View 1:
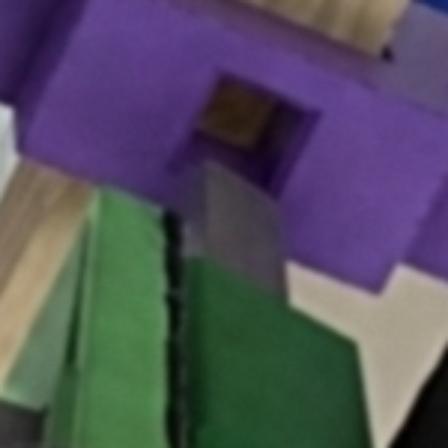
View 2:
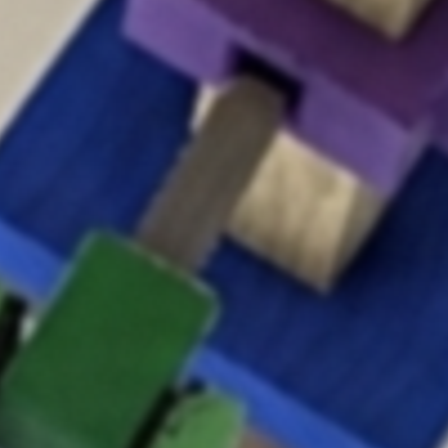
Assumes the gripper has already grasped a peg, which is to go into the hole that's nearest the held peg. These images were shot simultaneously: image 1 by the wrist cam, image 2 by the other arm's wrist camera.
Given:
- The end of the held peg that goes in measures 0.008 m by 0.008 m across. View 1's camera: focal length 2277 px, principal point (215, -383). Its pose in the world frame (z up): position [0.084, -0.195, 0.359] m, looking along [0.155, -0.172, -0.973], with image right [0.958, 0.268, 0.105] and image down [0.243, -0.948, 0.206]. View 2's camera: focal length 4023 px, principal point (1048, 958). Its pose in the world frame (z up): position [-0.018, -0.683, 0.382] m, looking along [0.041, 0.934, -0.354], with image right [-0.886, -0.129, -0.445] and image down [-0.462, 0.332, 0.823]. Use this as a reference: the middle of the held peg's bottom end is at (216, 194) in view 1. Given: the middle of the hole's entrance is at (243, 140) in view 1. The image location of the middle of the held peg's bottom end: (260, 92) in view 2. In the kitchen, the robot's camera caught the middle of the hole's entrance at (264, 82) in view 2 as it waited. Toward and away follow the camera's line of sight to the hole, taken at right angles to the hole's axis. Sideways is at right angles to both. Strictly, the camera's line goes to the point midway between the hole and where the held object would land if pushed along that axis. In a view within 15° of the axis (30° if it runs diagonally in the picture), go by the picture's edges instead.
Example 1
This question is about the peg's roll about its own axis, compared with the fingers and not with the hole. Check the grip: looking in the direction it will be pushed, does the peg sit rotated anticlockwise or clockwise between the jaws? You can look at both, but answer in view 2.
It sits rotated clockwise between the jaws.
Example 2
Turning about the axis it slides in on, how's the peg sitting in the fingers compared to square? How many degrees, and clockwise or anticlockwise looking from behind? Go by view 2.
7 degrees clockwise
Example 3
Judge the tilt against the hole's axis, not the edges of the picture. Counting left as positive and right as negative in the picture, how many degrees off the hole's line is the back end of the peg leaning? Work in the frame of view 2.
-4°
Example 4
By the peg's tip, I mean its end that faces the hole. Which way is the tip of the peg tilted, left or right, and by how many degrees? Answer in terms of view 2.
Left, 4 degrees
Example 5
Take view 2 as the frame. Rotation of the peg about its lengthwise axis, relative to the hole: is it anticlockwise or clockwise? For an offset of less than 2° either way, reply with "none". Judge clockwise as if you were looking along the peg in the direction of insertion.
clockwise
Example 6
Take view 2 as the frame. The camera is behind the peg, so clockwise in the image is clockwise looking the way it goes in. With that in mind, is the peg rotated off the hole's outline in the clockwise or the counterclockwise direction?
It's rotated off in the clockwise direction.
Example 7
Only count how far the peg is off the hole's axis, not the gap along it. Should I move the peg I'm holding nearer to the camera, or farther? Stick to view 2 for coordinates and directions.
I should move it farther.
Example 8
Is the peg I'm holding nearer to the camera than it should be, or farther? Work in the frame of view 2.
It's nearer than it should be.
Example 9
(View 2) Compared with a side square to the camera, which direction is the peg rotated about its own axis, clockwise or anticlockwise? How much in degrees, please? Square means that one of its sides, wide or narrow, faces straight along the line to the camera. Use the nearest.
Hard to tell from this view: probably between 13° clockwise and 16° anticlockwise. I'd look again from closer, or from another side.
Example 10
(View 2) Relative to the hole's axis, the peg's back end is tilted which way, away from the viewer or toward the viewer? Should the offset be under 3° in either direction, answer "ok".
toward
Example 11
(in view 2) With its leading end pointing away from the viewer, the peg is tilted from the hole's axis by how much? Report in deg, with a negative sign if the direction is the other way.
+4
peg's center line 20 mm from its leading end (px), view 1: (221, 316)
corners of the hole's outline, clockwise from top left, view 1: (218, 74), (314, 113), (268, 204), (172, 166)
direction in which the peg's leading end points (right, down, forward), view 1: [-0.02, -0.22, 0.97]
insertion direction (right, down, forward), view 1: [-0.11, -0.21, 0.97]
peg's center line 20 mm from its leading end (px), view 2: (181, 228)
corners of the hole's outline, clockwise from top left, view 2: (232, 42), (304, 86), (295, 122), (225, 78)
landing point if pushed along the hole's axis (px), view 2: (275, 70)
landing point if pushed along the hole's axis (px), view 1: (212, 177)
